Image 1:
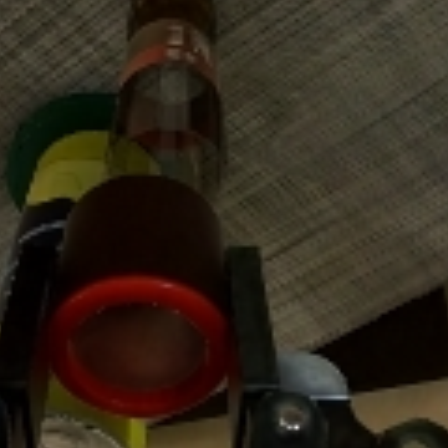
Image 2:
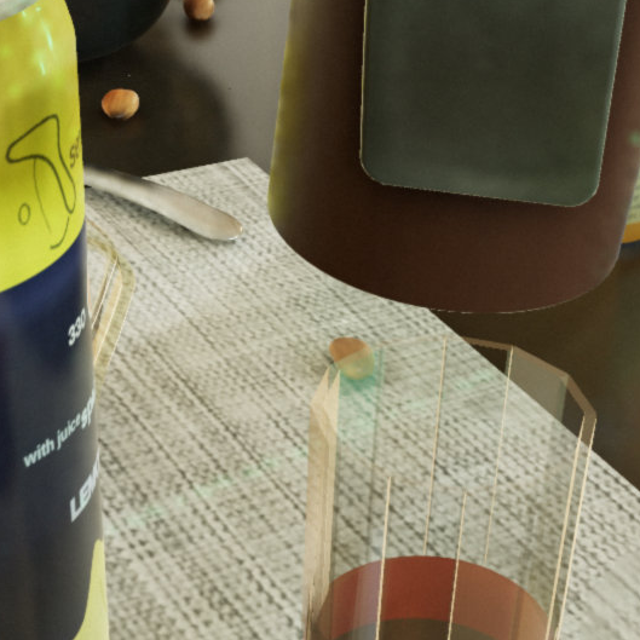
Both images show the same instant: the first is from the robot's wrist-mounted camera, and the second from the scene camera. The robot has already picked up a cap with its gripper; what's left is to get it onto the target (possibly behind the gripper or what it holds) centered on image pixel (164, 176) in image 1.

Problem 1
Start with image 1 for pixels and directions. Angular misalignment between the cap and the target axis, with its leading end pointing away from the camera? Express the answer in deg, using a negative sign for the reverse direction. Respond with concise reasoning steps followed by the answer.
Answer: If it were straight, the cap would be seen about 42° from end-on
It's seen about 38° from end-on
Its rear end leans 42 - 38 = 4° nearer to the camera, so its leading end points further from the camera
Answer: 4

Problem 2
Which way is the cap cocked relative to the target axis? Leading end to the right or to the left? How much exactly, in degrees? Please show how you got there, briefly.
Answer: Leading end at [143, 240]
30 mm back along its center line: [137, 331]
If it were straight, that would be at [134, 337]
The difference has a component of 2.2 px to the right
At about 4.85 px/mm, that's 2.2 / 4.85 = 0.5 mm
Its rear end leans asin(0.5 / 30) = 1° that way, so its leading end points to the left
Answer: Left, 1 degree

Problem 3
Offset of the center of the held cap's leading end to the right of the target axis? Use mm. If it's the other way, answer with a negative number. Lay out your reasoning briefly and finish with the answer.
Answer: Leading end at [143, 240], target at [164, 176]
Gap along the axis ≈ 21.7 mm
Pushed straight on, it lands at [148, 186]
Its miss has a component of 14.9 px to the left
Scale that way ≈ 3.76 px/mm
Offset = 14.9 / 3.76 = 4.0 mm
Answer: -4.0

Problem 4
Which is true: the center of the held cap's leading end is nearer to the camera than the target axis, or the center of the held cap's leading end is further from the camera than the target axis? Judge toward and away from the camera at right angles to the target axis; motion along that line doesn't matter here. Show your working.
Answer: Image 1: leading end at [143, 240], target at [164, 176]
Image 2: leading end at [444, 220], target at [454, 408]
Let g be the gap along the axis, d the offset away from image 1's camera, and s the offset to the right in image 1
s ≈ -4.0 mm
In image 1 it looks 15.7 mm out along the axis: 0.59 g + 0.8 d + 0.01 s = 15.7
In image 2 it looks 20.4 mm out along the axis: 0.83 g + 0.05 d - 0.55 s = 20.4
Solving: g = 21.7 mm, d = 3.7 mm
Answer: Further
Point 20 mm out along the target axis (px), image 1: [161, 225]
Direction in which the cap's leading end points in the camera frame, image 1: [0.01, -0.48, 0.88]
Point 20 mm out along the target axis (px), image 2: [470, 255]
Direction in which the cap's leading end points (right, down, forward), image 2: [-0.15, 0.78, 0.61]
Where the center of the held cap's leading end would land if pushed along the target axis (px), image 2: [429, 385]

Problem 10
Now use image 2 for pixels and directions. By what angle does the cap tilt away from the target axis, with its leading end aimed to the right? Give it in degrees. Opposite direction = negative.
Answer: -3

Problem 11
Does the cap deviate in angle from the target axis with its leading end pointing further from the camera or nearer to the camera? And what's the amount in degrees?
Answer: Further, 1 degree
